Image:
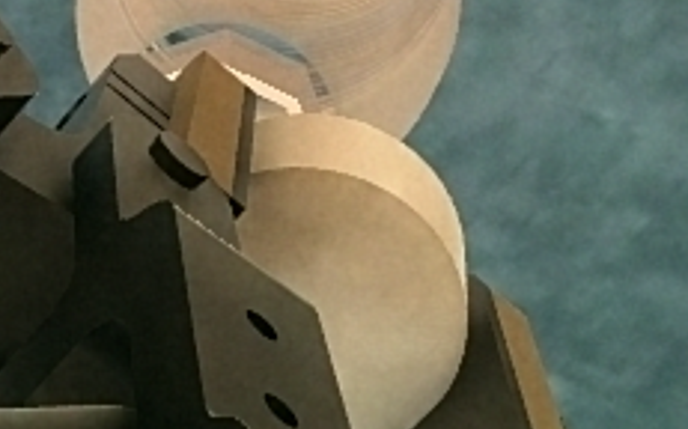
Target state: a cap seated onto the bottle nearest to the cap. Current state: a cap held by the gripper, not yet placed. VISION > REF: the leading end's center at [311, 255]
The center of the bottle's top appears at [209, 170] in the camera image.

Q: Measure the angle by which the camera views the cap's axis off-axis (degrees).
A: 27°
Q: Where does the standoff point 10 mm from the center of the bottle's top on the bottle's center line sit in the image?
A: [197, 209]
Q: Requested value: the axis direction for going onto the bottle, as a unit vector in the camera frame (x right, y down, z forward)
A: [0.08, -0.26, 0.96]
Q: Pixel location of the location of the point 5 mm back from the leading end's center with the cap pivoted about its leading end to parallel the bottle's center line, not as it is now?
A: [307, 278]
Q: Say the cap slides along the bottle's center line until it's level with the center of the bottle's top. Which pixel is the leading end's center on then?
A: [320, 198]
